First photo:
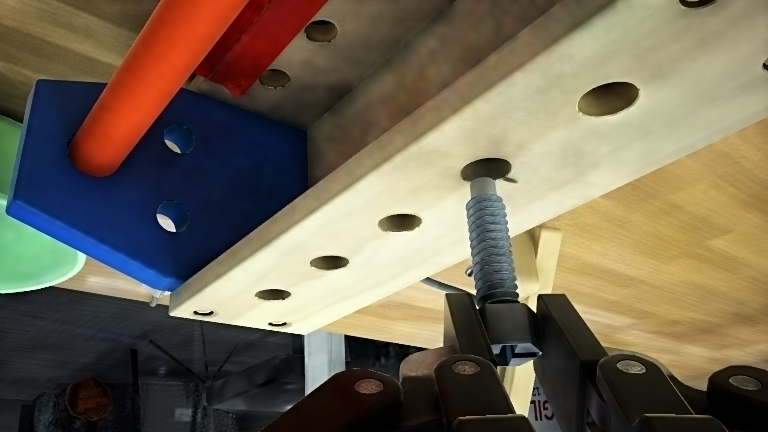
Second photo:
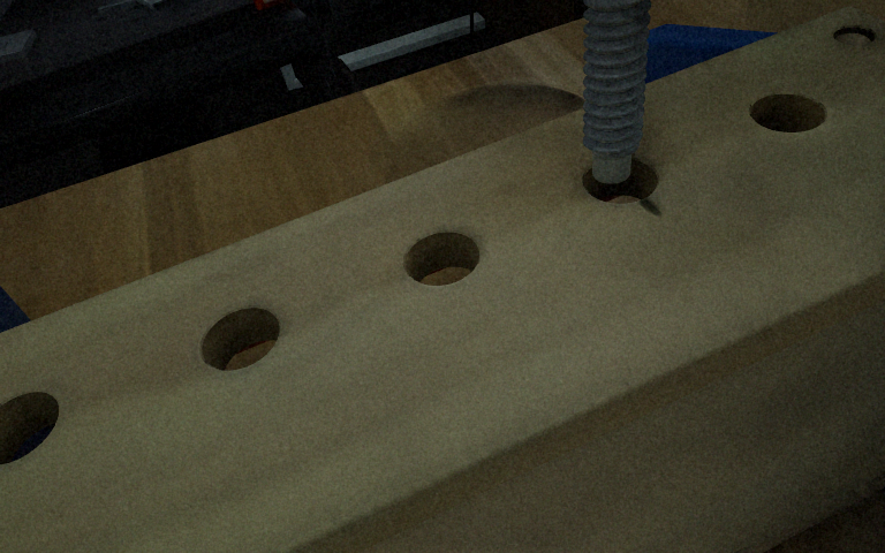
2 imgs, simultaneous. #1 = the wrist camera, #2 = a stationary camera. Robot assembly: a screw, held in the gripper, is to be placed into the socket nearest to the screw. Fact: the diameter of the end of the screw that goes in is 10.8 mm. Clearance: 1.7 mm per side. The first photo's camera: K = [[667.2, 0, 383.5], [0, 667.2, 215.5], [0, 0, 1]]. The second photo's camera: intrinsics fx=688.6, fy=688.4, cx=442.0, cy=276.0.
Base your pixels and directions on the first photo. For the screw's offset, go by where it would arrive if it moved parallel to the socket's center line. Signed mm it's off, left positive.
1.6 mm
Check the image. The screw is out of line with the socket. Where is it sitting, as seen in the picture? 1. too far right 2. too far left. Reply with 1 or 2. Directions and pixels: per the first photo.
2
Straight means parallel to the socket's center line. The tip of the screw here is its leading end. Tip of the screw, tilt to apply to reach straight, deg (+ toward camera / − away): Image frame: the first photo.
5.8°
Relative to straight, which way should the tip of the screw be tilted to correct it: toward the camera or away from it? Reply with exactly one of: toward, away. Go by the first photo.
toward
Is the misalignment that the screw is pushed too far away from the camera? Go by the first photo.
Yes
